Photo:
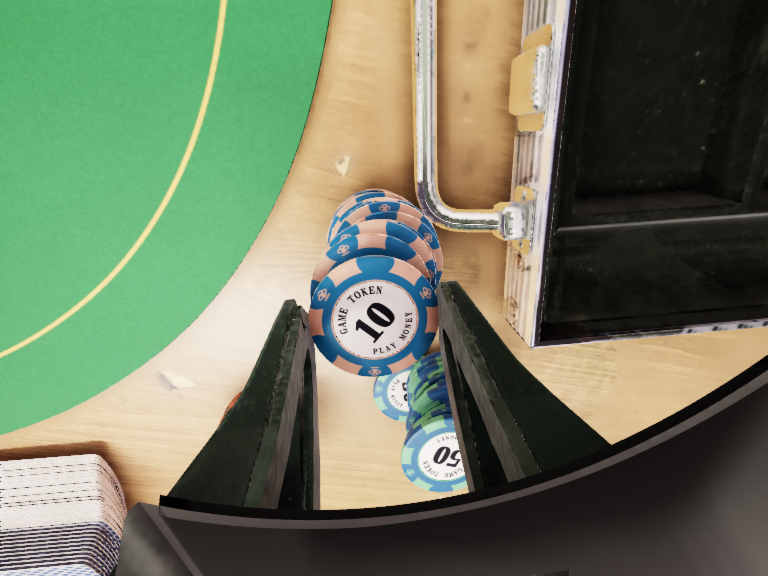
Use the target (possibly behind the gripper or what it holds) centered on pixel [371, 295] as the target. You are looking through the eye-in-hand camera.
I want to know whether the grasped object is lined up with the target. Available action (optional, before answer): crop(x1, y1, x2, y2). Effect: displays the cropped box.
crop(240, 160, 480, 400)
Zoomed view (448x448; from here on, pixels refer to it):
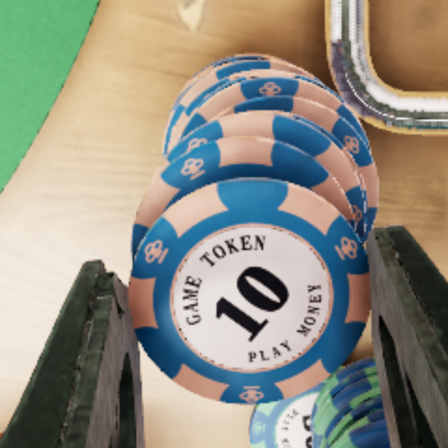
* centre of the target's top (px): (245, 252)
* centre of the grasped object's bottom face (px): (251, 292)
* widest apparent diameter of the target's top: 229 px
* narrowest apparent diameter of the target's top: 211 px
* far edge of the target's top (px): (259, 351)
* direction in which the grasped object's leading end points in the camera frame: [-0.08, -0.34, 0.94]
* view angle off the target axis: 23°
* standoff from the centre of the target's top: 0.0083 m
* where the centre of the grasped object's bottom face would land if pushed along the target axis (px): (248, 272)

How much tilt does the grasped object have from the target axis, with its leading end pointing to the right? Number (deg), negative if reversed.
0

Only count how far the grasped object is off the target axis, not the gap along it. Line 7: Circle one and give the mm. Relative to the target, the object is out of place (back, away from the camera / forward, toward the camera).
Back, away from the camera, 3.9 mm

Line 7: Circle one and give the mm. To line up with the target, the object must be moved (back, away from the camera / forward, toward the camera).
Forward, toward the camera, 3.9 mm
